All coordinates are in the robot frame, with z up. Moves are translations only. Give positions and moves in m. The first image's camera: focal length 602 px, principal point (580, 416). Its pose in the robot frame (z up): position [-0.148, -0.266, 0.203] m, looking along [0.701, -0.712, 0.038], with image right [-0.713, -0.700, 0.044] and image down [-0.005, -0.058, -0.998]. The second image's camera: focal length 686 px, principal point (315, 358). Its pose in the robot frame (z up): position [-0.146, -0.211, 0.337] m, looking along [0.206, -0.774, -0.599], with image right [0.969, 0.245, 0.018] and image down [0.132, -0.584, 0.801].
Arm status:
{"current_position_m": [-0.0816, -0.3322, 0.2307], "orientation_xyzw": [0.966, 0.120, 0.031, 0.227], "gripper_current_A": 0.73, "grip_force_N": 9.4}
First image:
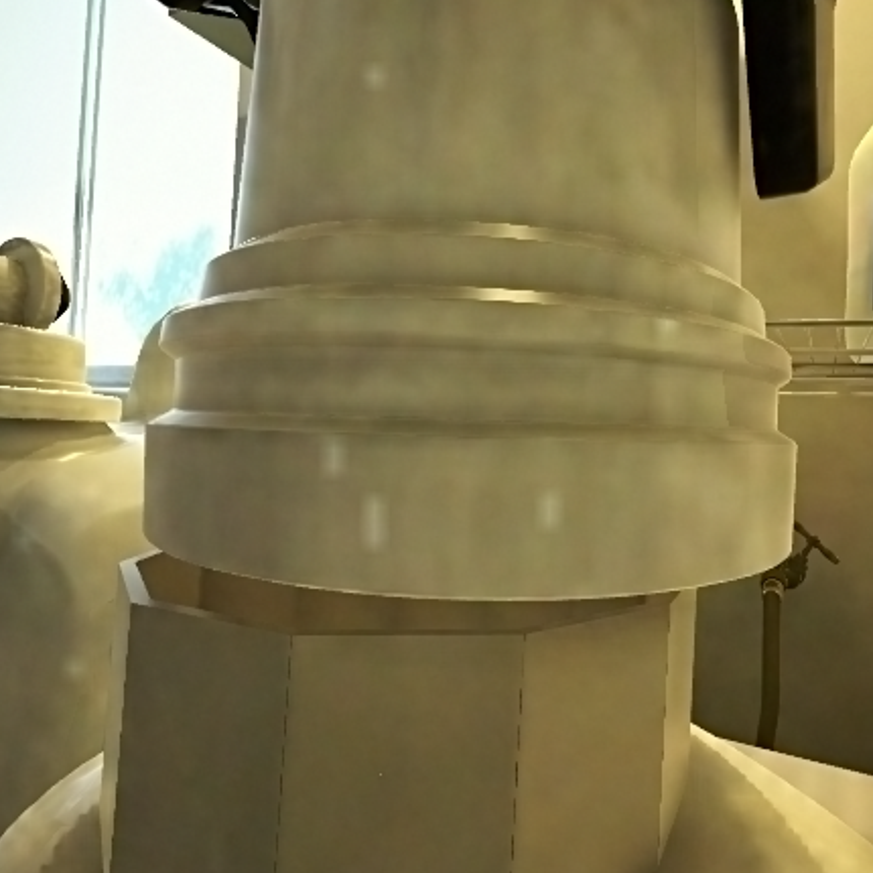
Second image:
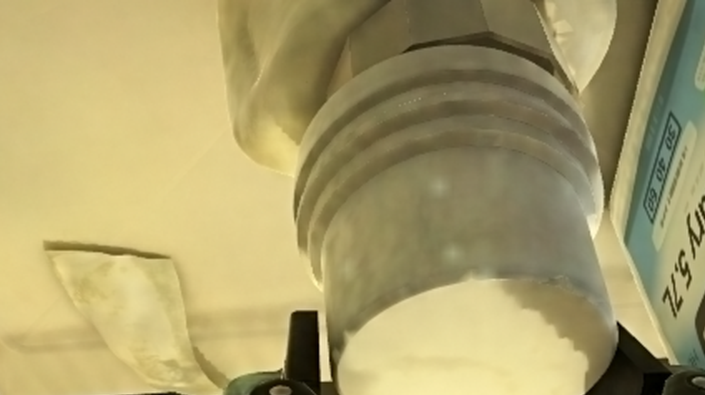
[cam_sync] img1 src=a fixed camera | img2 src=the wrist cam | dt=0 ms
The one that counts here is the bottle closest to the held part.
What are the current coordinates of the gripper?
[-0.0816, -0.3322, 0.2307]
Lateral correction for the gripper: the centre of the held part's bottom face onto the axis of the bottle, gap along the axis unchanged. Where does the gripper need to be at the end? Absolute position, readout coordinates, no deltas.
[-0.0787, -0.3268, 0.2307]
